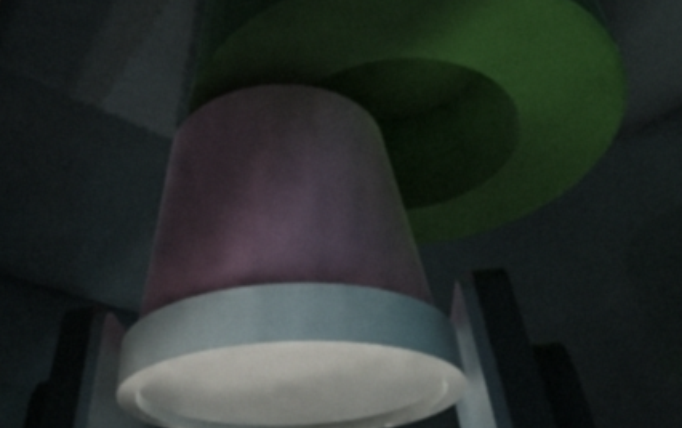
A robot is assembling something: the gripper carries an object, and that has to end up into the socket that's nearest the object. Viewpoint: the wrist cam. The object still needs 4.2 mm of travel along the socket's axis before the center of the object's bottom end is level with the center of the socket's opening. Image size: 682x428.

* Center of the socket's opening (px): [392, 146]
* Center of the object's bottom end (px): [276, 157]
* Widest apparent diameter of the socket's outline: 248 px
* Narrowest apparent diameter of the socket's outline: 152 px
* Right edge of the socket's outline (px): [517, 143]
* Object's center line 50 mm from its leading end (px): [289, 401]
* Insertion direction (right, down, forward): [0.07, -0.81, 0.58]
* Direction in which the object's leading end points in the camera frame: [-0.02, -0.82, 0.57]
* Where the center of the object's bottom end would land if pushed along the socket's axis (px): [277, 142]

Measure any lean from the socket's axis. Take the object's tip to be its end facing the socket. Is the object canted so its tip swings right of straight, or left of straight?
Left

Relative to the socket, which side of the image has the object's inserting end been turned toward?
Left

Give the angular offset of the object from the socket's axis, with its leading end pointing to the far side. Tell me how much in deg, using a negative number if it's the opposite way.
-1.4

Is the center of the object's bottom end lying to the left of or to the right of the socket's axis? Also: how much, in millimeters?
Left, 24.3 mm

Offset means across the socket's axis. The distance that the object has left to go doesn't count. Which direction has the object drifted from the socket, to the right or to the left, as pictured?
It has drifted to the left.
